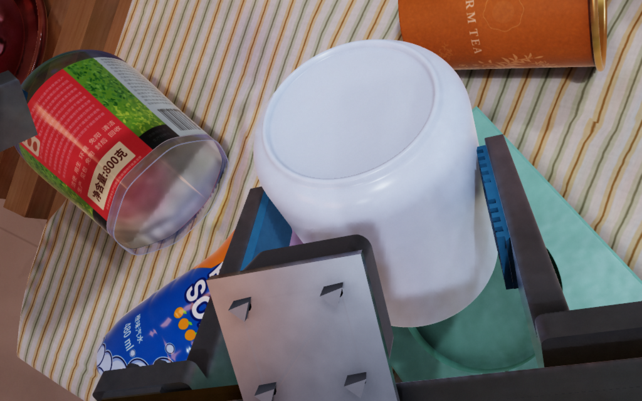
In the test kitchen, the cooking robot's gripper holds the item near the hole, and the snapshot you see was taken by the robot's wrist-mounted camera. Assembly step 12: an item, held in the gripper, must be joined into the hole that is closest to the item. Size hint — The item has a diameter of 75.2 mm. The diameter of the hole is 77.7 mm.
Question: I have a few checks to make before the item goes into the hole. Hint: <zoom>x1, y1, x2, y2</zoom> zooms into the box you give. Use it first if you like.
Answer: <zoom>240, 0, 630, 390</zoom>
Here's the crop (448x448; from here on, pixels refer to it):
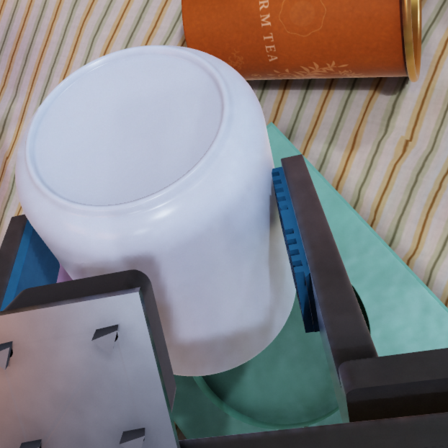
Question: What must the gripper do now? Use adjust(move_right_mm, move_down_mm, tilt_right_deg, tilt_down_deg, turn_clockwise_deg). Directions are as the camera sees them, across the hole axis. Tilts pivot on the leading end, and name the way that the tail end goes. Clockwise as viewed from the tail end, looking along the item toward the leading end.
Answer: adjust(23.3, 20.4, -1, 25, 0)
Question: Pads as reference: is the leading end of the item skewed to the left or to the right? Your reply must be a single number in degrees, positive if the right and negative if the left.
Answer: 1
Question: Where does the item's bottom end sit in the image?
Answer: [196, 284]
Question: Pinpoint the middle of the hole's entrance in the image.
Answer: [270, 334]
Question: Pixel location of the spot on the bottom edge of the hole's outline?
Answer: [274, 429]
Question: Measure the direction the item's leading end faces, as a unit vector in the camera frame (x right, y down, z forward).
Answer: [0.34, 0.52, 0.78]
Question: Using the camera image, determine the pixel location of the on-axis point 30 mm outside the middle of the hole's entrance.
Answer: [260, 337]
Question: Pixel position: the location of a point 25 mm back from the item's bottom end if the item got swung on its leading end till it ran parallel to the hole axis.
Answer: [179, 281]
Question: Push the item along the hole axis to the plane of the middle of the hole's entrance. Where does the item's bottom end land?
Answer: [214, 287]
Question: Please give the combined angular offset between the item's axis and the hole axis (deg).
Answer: 25
